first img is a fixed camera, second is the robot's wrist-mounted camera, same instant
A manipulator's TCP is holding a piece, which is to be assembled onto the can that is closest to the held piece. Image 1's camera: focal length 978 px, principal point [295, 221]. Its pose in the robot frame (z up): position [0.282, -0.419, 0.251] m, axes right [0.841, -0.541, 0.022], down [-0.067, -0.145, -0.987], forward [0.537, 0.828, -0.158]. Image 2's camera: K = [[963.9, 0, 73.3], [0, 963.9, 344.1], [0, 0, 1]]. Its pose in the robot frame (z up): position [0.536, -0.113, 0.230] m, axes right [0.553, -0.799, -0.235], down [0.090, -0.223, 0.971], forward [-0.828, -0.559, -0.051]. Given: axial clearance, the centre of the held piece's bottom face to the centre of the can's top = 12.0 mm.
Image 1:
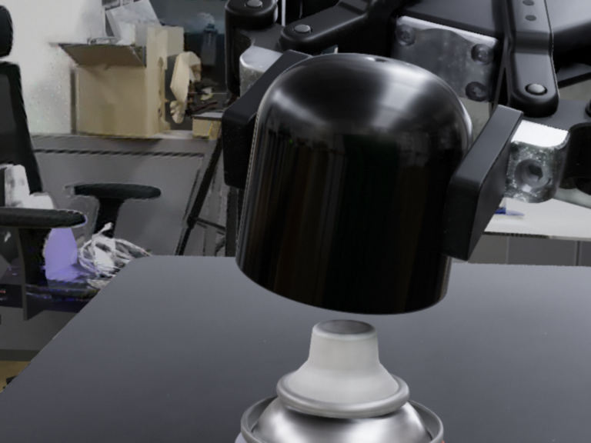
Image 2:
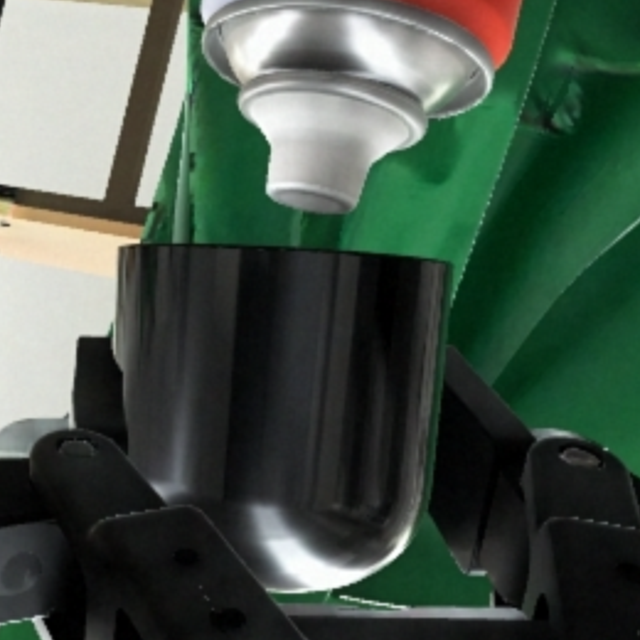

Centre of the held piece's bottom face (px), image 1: [341, 269]
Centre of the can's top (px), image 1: [344, 326]
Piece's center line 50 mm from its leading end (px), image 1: [374, 72]
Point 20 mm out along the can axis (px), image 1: [347, 245]
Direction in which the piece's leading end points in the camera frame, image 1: [-0.14, 0.94, 0.31]
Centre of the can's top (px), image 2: [309, 202]
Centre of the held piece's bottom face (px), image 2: [279, 256]
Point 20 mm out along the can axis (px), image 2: [283, 314]
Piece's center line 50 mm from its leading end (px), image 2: [258, 557]
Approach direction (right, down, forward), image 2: [0.23, -0.97, 0.05]
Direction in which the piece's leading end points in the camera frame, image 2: [0.06, -1.00, -0.05]
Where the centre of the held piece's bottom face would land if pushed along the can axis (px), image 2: [296, 186]
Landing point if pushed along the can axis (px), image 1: [339, 316]

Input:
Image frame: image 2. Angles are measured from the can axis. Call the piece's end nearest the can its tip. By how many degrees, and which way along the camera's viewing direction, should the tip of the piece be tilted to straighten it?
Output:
8° away from the camera

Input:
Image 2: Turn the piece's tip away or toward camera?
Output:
away

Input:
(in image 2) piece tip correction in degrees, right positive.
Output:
9

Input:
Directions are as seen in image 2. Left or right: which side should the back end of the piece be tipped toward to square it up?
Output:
Left

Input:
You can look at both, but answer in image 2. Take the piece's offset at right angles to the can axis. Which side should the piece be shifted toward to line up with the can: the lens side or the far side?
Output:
the far side

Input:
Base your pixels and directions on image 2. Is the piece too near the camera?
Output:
Yes

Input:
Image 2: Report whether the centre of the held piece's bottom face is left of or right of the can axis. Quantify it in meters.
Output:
Left, 0.003 m
